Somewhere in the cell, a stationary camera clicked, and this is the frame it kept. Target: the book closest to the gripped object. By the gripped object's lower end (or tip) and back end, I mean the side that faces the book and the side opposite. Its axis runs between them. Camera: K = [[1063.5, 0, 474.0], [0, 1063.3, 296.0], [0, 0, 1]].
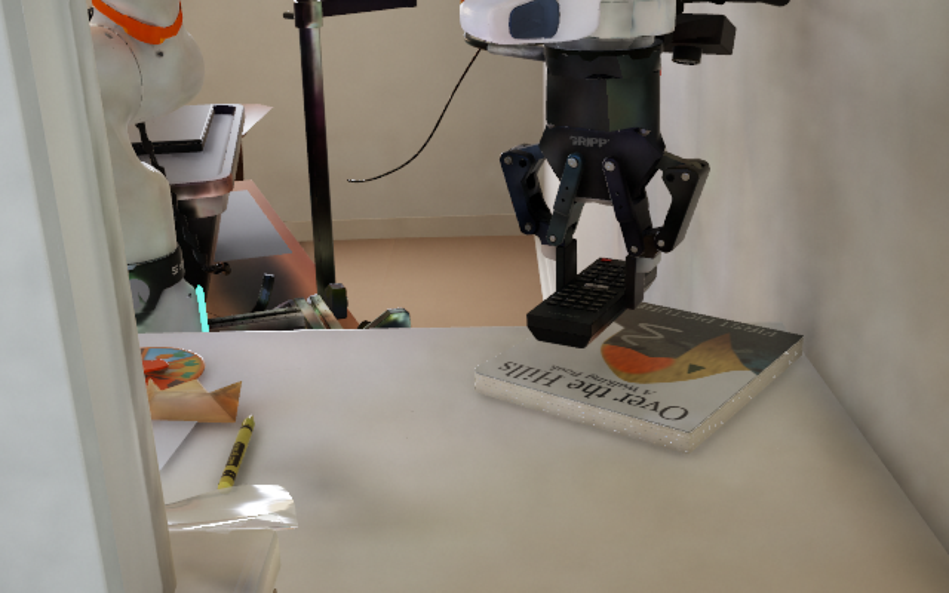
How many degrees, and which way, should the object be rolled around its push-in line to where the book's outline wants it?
9° clockwise.
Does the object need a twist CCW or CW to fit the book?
It needs a 9° twist CW.
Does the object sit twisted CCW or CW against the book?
It sits twisted 9° CCW.
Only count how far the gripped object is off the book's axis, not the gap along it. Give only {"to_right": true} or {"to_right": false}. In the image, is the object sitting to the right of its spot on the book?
{"to_right": false}
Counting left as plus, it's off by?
32.3 mm
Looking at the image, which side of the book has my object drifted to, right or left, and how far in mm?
Left, 32.3 mm
